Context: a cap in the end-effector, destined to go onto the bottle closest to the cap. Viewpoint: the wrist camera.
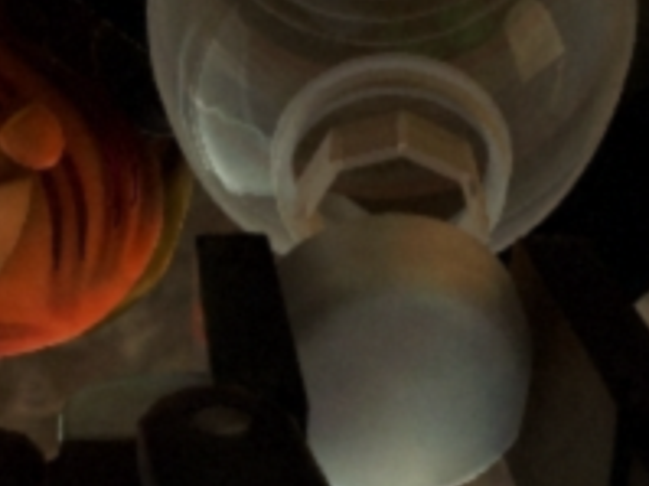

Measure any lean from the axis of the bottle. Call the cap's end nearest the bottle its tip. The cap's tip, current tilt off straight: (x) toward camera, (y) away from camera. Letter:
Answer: y
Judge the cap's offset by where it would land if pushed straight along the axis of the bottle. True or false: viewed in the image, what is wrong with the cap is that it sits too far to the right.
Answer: False
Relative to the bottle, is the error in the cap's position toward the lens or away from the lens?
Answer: Toward the lens
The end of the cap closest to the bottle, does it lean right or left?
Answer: It leans left.
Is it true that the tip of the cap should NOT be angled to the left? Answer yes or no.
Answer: yes
